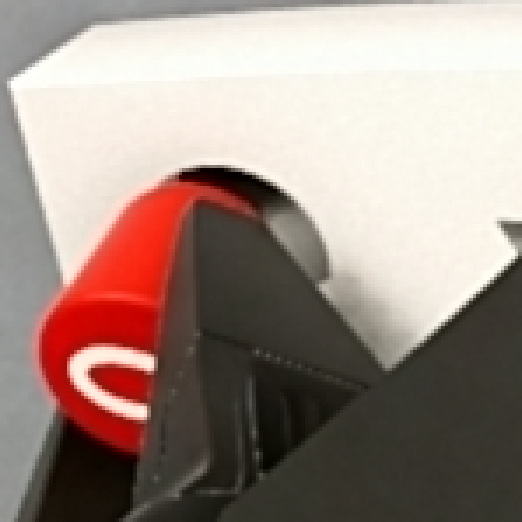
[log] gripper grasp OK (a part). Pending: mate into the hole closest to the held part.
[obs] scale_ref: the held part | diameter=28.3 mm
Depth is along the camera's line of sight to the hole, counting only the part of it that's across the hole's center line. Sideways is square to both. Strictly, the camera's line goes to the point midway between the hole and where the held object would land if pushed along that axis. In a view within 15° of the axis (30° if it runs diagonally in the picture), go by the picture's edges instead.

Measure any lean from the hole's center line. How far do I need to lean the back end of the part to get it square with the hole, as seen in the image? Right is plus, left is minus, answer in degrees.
-5°
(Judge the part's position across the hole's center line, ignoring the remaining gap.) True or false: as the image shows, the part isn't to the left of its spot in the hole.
False
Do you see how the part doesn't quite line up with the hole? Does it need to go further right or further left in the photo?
It needs to go further right.
